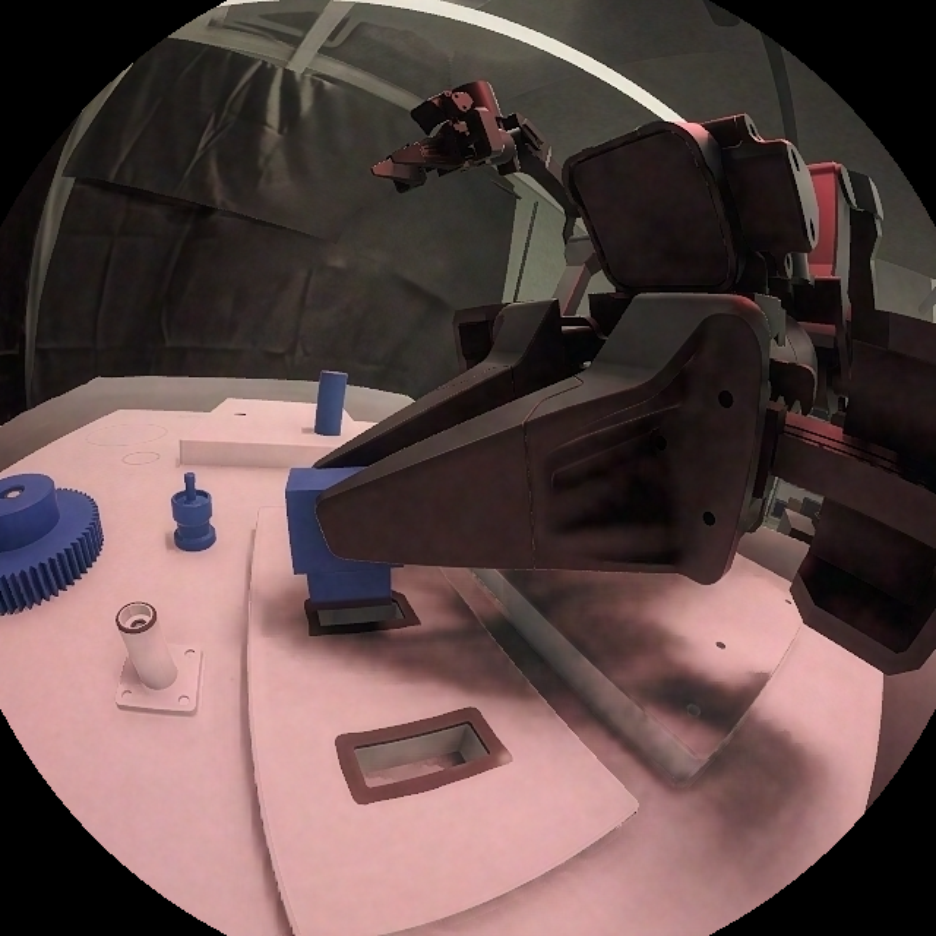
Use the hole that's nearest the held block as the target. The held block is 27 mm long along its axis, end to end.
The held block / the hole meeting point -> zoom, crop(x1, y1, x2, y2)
crop(260, 450, 480, 670)
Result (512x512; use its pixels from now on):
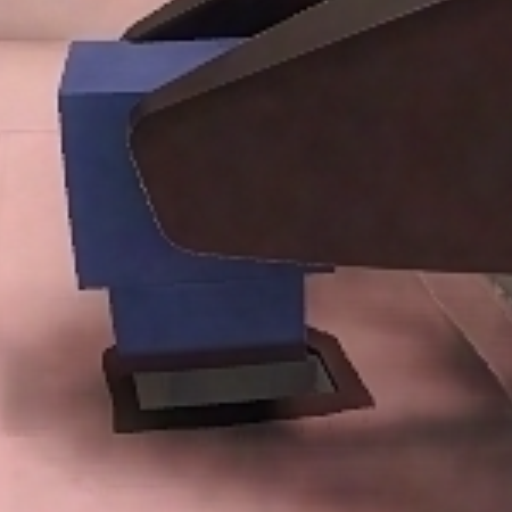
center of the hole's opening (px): (230, 367)
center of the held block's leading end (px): (209, 341)
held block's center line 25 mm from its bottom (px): (196, 83)
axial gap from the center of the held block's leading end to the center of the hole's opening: 3 mm
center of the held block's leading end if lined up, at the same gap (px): (231, 340)
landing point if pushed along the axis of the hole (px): (209, 368)
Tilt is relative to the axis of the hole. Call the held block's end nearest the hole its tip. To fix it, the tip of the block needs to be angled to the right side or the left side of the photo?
It needs to be angled to the left side.
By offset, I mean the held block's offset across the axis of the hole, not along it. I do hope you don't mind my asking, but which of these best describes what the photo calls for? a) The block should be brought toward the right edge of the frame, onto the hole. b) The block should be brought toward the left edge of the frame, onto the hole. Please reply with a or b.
a
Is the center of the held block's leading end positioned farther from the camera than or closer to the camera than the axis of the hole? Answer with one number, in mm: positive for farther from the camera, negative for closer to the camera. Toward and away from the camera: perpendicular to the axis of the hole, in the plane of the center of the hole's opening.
0
